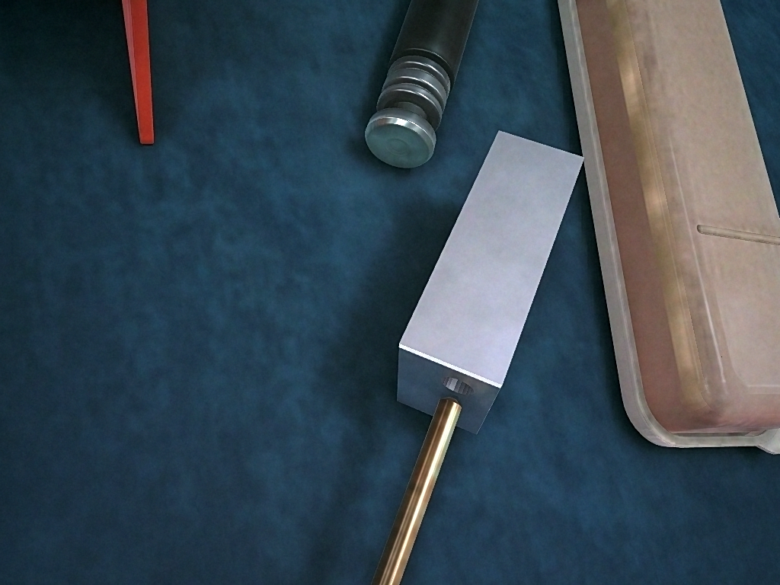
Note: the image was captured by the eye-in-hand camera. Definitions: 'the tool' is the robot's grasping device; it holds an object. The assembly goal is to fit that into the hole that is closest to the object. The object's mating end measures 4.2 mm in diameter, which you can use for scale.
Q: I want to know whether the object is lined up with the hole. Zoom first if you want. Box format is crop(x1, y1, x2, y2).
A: crop(300, 300, 560, 560)
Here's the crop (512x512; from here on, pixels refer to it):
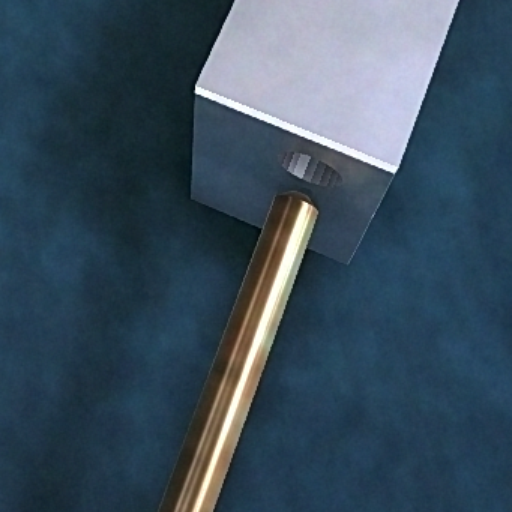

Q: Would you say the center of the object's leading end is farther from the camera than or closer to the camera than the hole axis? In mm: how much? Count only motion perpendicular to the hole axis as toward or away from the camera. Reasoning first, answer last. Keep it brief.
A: Leading end at [299, 194], hole at [309, 169]
Gap along the axis ≈ 1.3 mm
Pushed straight in, it lands at [305, 181]
Its miss has a component of 13.1 px farther from the camera
Scale that way ≈ 3.77 px/mm
Offset = 13.1 / 3.77 = 3.5 mm
=> Farther, 3.5 mm

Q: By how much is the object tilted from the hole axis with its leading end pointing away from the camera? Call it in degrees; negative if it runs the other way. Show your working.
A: Leading end at [299, 194]
20 mm back along its center line: [221, 410]
If it were straight, that would be at [215, 405]
The difference has a component of 2.2 px farther from the camera
At about 1.76 px/mm, that's 2.2 / 1.76 = 1.2 mm
Its tail end leans asin(1.2 / 20) = 3° that way, so its leading end points closer to the camera
=> -3

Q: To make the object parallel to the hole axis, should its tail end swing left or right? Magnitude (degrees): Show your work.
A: Leading end at [299, 194]
20 mm back along its center line: [221, 410]
If it were straight, that would be at [215, 405]
The difference has a component of 7.7 px right
At about 12.03 px/mm, that's 7.7 / 12.03 = 0.6 mm
Its tail end leans asin(0.6 / 20) = 2° that way, so its leading end points left
=> Left, 2°
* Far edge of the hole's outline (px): [305, 180]
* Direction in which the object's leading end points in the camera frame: [0.37, -0.84, 0.39]
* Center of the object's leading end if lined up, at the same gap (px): [304, 182]
